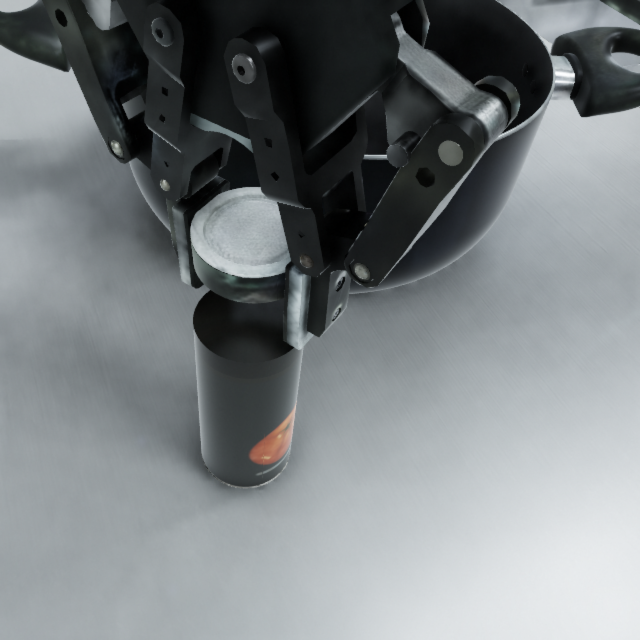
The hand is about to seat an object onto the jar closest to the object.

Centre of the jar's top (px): [250, 318]
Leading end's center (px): [255, 256]
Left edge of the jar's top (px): [192, 316]
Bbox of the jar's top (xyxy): [192, 278, 306, 362]
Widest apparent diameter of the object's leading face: 122 px
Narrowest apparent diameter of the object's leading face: 88 px
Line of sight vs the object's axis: 44°
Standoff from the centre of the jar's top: 25.8 mm
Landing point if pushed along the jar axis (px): [253, 309]
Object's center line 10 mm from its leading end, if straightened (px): [255, 233]
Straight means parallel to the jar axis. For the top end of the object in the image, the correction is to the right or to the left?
right
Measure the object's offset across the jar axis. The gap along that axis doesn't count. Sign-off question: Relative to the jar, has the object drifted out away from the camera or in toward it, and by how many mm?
Out away from the camera, 4.3 mm
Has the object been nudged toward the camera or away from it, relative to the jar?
Away from it
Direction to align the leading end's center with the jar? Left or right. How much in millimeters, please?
Left, 0.9 mm
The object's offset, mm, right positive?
0.9 mm
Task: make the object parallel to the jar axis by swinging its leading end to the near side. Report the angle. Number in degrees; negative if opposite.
3
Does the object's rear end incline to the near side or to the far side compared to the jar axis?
Near side
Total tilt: 4°
